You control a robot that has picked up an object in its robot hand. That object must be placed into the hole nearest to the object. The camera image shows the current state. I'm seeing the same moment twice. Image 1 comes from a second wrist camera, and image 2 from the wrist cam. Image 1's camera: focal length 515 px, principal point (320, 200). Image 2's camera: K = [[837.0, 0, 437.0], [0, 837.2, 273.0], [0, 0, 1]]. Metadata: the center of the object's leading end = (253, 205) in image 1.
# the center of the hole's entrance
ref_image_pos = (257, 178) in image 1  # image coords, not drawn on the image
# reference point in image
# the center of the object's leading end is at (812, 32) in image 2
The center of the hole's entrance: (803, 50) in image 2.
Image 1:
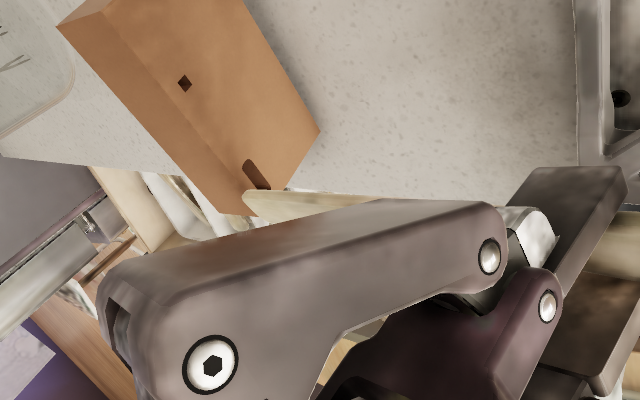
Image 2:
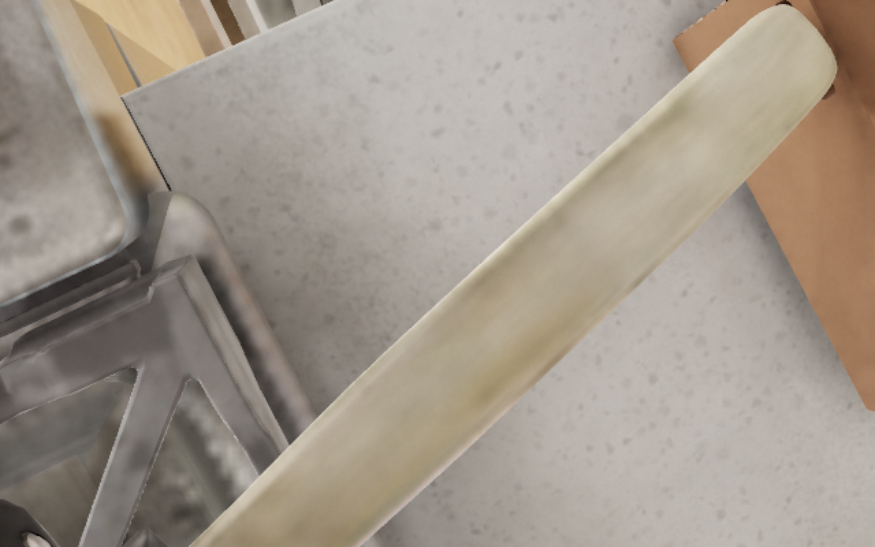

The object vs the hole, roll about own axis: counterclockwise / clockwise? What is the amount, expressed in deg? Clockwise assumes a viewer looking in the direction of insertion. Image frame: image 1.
Counterclockwise, 1°

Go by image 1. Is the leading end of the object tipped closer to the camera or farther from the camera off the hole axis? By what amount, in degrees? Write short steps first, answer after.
If it were straight, the object would be seen about 44° from end-on
It's seen about 28° from end-on
Its rear end leans 44 - 28 = 16° closer to the camera, so its leading end points farther from the camera
=> Farther, 16°

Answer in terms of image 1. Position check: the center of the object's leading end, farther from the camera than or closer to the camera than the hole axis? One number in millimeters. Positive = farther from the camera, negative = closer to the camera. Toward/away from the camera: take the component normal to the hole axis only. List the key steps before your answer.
Image 1: leading end at (253, 205), hole at (257, 178)
Image 2: leading end at (812, 32), hole at (803, 50)
Let g be the gap along the axis, d the offset away from image 1's camera, and s the offset downward in image 1
s ≈ 14.5 mm
In image 1 it looks -1.7 mm out along the axis: 0.7 g + 0.71 d - 0.03 s = -1.7
In image 2 it looks -2.4 mm across the axis (down is positive): -0.79 d - 0.61 s = -2.4
Solving: g = 6.5 mm, d = -8.2 mm
=> -8.2

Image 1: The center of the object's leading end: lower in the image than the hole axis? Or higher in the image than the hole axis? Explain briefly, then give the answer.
Leading end at (253, 205), hole at (257, 178)
Gap along the axis ≈ 6.3 mm
Pushed straight in, it lands at (244, 204)
Its miss has a component of 27.1 px down in the image
Scale that way ≈ 1.88 px/mm
Offset = 27.1 / 1.88 = 14.4 mm
=> Lower

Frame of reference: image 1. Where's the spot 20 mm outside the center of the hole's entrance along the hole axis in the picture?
(284, 179)

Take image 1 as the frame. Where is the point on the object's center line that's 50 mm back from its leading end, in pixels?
(306, 211)

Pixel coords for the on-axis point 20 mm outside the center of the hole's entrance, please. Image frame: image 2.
(731, 90)

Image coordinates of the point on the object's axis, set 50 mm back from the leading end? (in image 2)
(659, 180)

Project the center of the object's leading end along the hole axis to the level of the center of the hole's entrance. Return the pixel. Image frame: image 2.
(837, 19)
